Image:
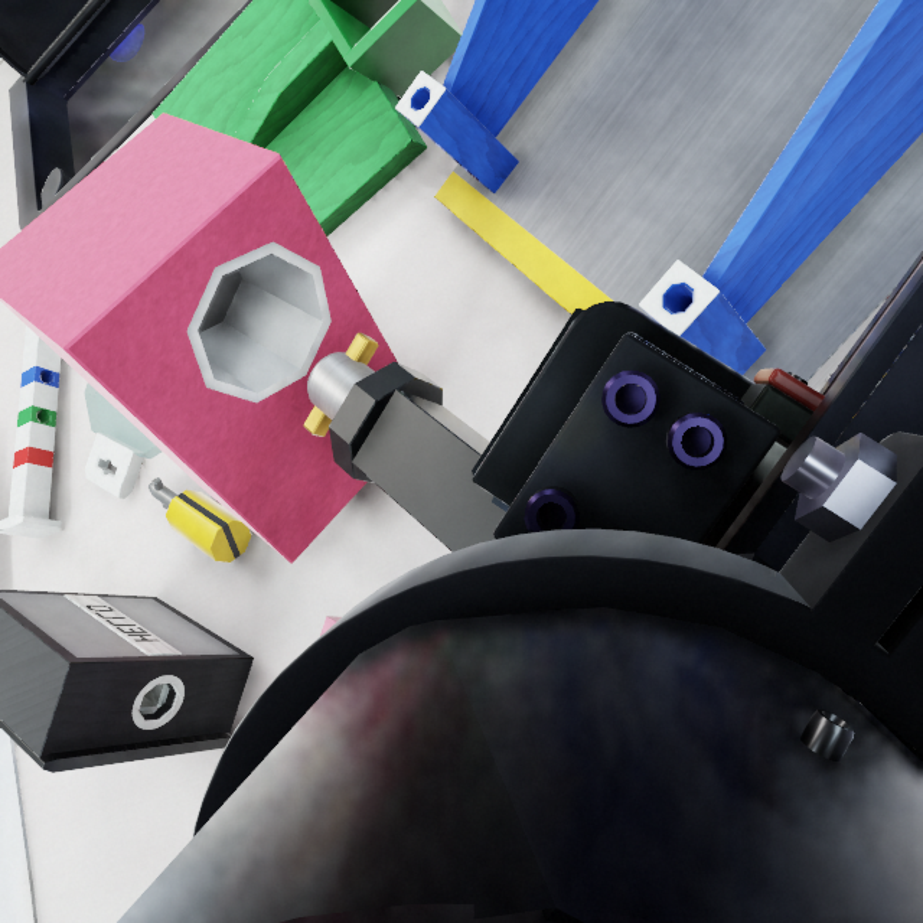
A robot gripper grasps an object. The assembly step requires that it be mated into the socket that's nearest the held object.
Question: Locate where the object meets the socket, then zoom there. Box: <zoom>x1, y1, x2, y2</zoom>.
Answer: <zoom>110, 70, 550, 510</zoom>
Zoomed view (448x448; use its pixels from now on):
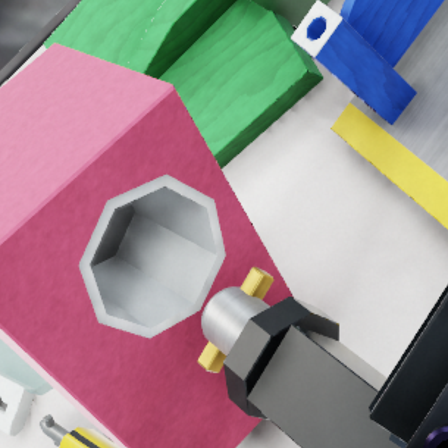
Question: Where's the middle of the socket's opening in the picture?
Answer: (157, 259)
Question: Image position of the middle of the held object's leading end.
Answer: (224, 311)
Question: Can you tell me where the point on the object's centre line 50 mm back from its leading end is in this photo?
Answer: (361, 424)
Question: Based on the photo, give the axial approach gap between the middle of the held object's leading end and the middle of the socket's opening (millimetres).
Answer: 11.6 mm
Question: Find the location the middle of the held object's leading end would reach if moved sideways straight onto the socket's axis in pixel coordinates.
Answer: (185, 276)
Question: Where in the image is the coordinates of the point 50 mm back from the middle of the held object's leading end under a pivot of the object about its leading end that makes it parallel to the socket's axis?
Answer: (367, 396)
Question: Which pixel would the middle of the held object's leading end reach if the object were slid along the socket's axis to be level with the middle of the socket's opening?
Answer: (196, 295)
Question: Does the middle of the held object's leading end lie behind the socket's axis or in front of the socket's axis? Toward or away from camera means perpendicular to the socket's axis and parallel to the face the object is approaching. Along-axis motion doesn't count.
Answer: Behind
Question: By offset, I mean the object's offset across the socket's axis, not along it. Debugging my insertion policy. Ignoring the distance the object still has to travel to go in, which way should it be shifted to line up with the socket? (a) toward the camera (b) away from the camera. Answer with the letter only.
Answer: a
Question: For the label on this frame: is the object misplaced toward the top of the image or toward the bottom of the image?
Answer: Bottom
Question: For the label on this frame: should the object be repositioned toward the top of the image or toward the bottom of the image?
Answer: Top
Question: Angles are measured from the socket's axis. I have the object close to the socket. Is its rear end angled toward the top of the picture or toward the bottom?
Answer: Bottom
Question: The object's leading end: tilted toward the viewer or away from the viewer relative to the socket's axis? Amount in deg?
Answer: Toward, 4.6°
